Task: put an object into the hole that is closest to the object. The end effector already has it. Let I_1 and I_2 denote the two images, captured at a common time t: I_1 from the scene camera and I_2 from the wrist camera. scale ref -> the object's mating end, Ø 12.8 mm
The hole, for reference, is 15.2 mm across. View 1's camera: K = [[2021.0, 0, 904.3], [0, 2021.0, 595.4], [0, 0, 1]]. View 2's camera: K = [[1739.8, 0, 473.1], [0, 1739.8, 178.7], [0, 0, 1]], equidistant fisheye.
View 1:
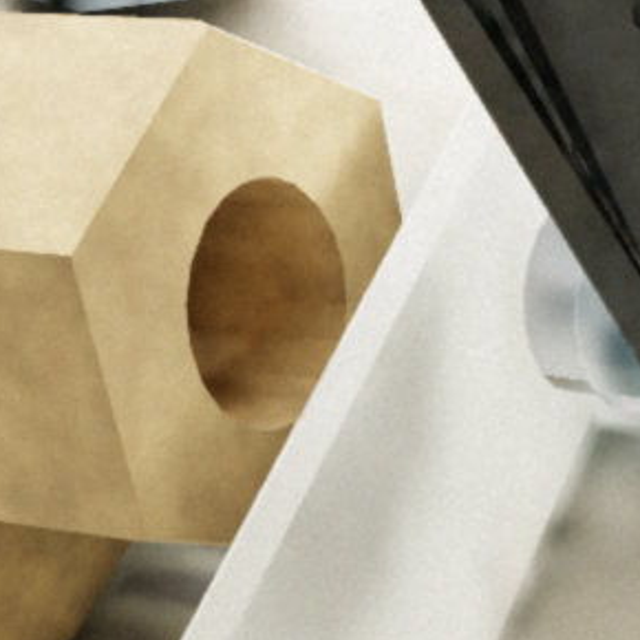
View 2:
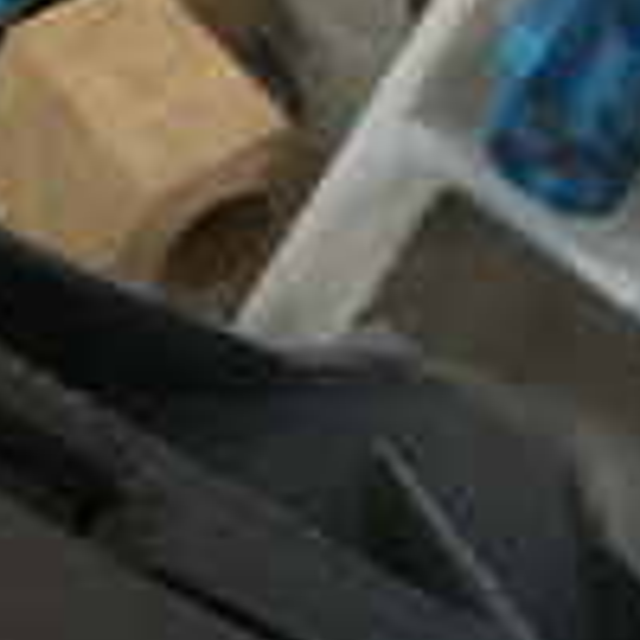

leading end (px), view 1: (571, 290)
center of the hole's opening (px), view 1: (270, 305)
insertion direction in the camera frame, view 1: [-0.93, -0.13, 0.33]
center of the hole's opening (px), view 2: (214, 245)
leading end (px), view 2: (340, 360)
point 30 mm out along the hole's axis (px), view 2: (395, 449)
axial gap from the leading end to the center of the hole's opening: 20 mm
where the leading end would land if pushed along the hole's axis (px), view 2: (222, 227)
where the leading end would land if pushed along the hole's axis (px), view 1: (285, 265)

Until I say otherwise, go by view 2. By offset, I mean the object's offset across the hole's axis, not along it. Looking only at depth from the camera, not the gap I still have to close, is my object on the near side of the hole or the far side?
It's on the near side.

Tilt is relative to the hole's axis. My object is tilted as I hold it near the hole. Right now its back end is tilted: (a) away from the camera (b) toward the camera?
a

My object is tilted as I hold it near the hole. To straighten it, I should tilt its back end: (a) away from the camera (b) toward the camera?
b
